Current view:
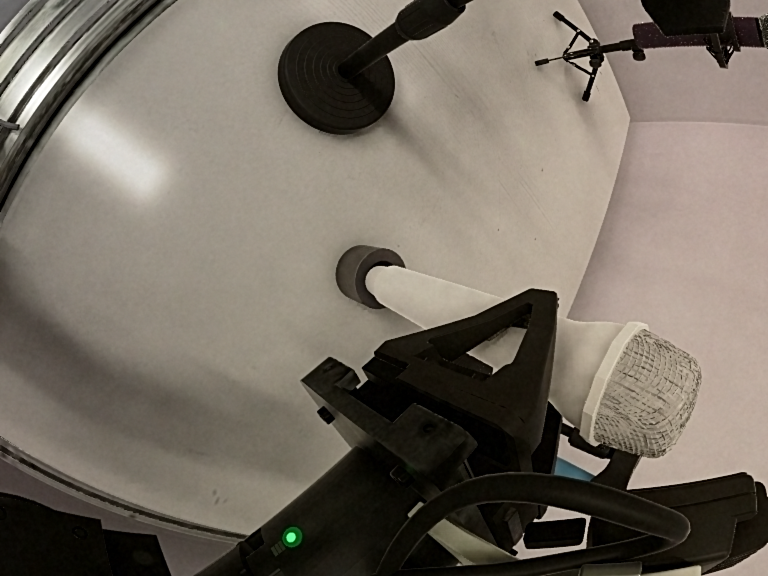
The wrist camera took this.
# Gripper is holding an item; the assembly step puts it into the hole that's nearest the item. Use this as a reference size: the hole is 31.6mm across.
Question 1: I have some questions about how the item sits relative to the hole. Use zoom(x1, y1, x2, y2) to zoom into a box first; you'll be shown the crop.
zoom(310, 210, 490, 390)
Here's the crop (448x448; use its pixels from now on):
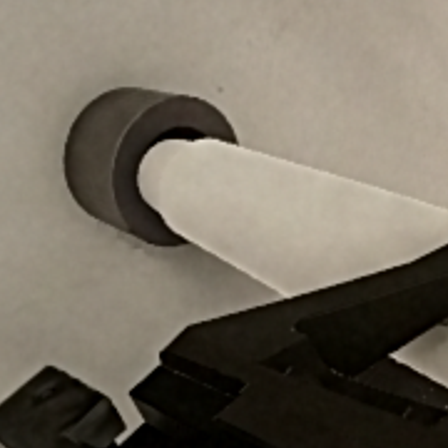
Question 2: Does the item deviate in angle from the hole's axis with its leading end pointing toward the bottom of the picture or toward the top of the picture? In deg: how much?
up, 3 degrees
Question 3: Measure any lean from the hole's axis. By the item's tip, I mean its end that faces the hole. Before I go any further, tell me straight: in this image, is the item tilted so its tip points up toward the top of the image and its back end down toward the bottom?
Yes
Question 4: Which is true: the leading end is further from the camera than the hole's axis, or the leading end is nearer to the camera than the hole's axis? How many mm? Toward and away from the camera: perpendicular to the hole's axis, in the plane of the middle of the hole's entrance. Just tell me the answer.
nearer, 6.0 mm
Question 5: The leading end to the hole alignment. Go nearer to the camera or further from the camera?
further
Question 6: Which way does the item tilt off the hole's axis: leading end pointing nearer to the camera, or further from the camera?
further
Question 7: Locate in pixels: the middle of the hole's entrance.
(179, 172)
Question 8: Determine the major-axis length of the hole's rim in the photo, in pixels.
93 px
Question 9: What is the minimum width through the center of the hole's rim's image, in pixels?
77 px
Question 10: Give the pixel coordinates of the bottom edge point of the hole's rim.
(165, 217)
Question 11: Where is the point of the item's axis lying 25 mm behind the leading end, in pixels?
(206, 190)
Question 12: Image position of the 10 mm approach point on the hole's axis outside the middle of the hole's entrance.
(195, 177)
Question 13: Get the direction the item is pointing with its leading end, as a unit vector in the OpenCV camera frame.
[-0.47, -0.21, 0.86]
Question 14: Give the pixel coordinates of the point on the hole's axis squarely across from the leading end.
(185, 174)
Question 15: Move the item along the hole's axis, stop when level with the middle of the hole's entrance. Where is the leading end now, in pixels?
(163, 172)
